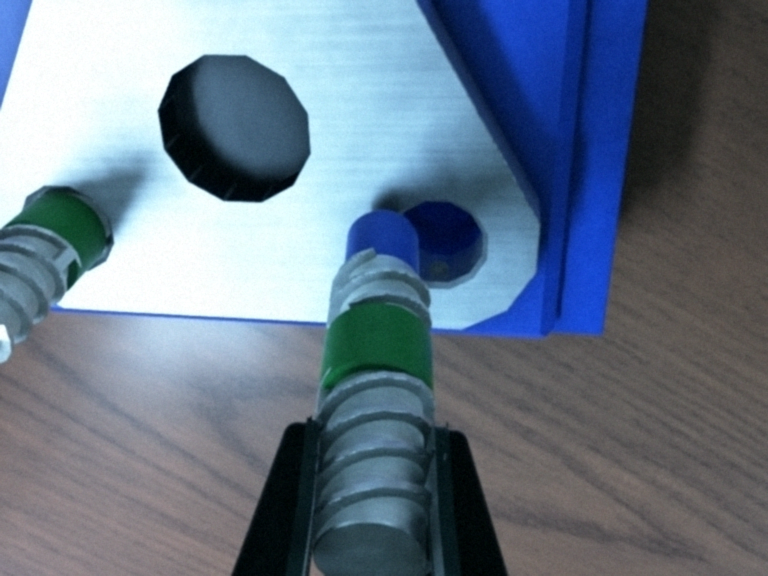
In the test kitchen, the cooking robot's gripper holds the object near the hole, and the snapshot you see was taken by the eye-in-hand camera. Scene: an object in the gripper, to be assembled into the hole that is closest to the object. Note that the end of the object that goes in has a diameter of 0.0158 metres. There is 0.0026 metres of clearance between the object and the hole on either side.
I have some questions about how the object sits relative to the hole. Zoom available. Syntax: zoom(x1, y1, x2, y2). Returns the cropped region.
zoom(240, 120, 560, 440)
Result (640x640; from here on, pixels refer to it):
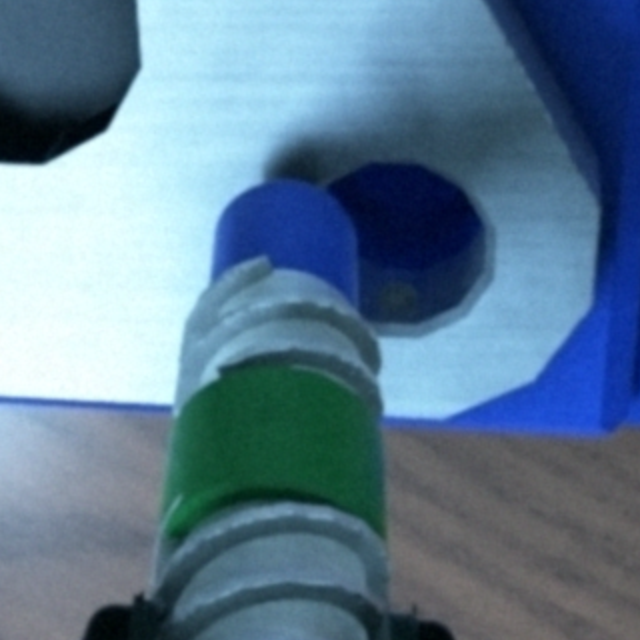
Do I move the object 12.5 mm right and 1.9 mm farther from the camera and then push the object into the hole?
No. Tilt the object's rear end 7° left and 4° closer to the camera, pivoting on its leading end. Then make that move, and slide it straight in.
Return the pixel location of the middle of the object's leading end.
(285, 228)
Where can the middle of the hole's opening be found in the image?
(393, 250)
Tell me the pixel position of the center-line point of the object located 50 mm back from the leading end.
(272, 531)
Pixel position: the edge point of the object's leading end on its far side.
(274, 279)
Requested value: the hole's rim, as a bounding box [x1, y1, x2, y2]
[298, 162, 490, 333]
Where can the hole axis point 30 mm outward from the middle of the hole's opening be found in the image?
(369, 389)
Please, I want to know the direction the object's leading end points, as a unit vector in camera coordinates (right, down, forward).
[0.02, -0.58, 0.81]
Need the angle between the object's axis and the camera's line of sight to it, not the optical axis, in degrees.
32°
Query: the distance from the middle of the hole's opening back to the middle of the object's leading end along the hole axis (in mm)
4.3 mm
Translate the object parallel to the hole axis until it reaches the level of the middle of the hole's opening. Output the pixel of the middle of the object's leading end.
(290, 211)
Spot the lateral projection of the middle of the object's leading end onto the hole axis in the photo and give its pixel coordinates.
(390, 267)
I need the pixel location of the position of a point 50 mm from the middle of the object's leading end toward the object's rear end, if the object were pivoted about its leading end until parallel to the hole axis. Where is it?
(207, 488)
